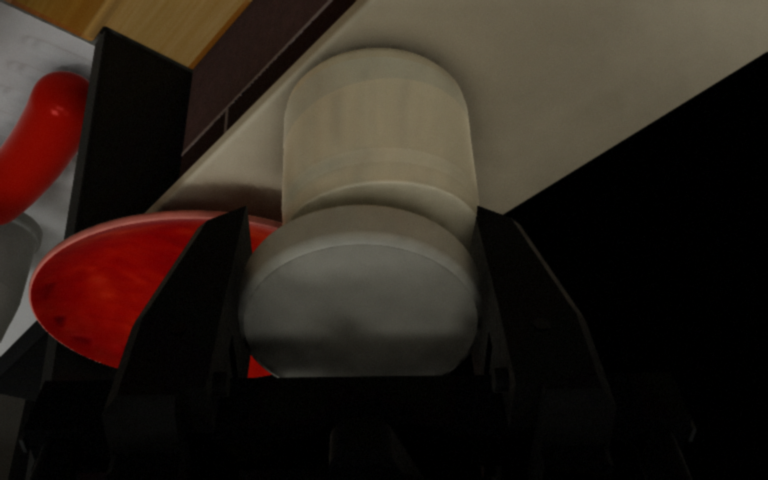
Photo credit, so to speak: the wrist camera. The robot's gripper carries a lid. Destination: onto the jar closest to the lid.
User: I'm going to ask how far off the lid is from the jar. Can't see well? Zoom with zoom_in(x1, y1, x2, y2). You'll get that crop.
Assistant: zoom_in(170, 30, 580, 440)
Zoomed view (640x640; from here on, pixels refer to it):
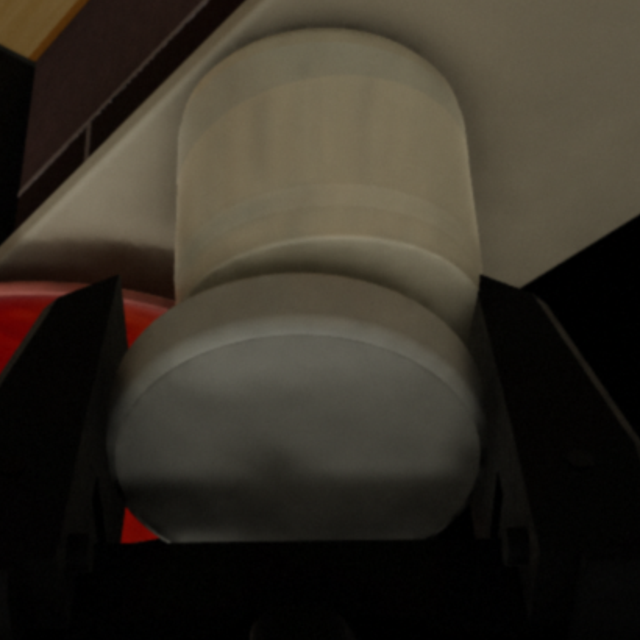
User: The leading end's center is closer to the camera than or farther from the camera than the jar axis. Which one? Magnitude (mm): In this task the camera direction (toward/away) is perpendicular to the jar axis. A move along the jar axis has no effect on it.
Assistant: 0 mm
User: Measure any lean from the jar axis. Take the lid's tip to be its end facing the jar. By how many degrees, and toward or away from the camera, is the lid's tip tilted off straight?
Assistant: 13.7 degrees, away from the camera.
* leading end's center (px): (297, 411)
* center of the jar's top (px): (331, 333)
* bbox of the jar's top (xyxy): [177, 240, 486, 408]
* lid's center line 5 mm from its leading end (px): (298, 442)
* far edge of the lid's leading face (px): (303, 526)
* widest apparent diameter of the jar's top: 310 px
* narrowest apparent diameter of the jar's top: 168 px
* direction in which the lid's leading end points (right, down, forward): [-0.03, -0.68, 0.73]
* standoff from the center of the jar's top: 11 mm
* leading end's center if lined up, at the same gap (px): (334, 408)
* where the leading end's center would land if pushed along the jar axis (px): (295, 336)
